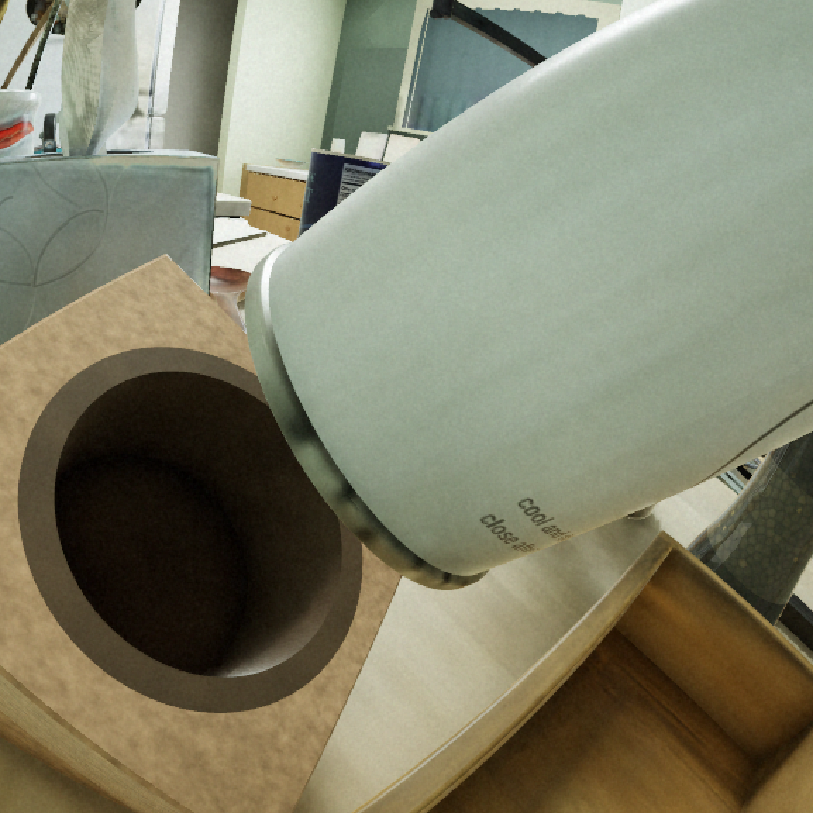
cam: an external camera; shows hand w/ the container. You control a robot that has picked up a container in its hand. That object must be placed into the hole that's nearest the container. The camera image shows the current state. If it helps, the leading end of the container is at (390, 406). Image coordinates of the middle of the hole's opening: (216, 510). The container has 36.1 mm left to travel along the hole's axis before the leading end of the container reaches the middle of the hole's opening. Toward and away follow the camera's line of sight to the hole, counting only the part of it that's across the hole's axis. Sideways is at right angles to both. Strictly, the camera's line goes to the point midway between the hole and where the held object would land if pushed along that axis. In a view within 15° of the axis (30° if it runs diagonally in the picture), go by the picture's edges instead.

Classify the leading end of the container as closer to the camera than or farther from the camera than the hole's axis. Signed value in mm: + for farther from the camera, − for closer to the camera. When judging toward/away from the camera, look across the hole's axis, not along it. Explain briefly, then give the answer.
Leading end at (390, 406), hole at (216, 510)
Gap along the axis ≈ 36.1 mm
Pushed straight in, it lands at (248, 502)
Its miss has a component of 30.4 px farther from the camera
Scale that way ≈ 4.45 px/mm
Offset = 30.4 / 4.45 = 6.8 mm
=> 6.8
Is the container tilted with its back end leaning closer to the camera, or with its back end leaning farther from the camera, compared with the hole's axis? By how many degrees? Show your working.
If it were straight, the container would be seen about 58° from end-on
It's seen about 67° from end-on
Its back end leans 67 - 58 = 9° farther from the camera, so its leading end points closer to the camera
=> farther, 9 degrees
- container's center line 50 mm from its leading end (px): (724, 220)
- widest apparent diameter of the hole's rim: 323 px
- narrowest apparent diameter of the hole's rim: 266 px
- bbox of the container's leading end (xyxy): [242, 251, 486, 591]
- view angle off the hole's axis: 36 degrees
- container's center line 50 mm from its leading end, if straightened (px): (727, 195)
